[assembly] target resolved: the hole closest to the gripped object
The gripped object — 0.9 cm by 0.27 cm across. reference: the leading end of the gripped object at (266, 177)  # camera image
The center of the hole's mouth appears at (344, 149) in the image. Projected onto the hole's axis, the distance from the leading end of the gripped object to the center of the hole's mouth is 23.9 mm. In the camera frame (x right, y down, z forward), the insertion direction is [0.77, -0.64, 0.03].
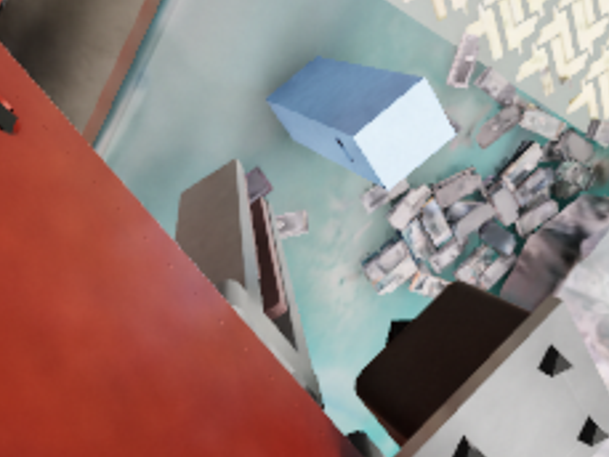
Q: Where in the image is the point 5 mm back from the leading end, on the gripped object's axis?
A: (253, 187)
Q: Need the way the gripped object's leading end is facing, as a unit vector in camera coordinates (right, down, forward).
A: [0.78, -0.62, 0.00]
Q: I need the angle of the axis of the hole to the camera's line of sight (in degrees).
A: 77
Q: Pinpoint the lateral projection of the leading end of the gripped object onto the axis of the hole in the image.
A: (283, 199)
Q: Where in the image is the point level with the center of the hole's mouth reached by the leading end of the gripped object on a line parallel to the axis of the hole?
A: (327, 126)
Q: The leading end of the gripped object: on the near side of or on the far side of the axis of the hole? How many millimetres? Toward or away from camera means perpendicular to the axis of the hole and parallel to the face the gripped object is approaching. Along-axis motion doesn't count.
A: Hard to tell from this view: somewhere between 12.0 mm to the near side and 3.0 mm to the far side. A closer look or another angle would help.
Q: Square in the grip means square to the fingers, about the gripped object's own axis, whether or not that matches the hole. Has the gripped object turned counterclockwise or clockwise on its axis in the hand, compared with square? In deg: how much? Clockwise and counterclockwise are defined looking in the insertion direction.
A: Unclear from this view: somewhere between 40 degrees clockwise and 2 degrees counterclockwise. I'd look again from closer, or from another side.
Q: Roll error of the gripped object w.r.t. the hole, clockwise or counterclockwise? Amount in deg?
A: Unclear from this view: probably between 30 degrees clockwise and 12 degrees counterclockwise. I'd look again from closer, or from another side.
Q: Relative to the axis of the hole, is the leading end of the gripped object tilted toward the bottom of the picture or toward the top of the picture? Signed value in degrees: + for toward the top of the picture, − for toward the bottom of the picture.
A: -1
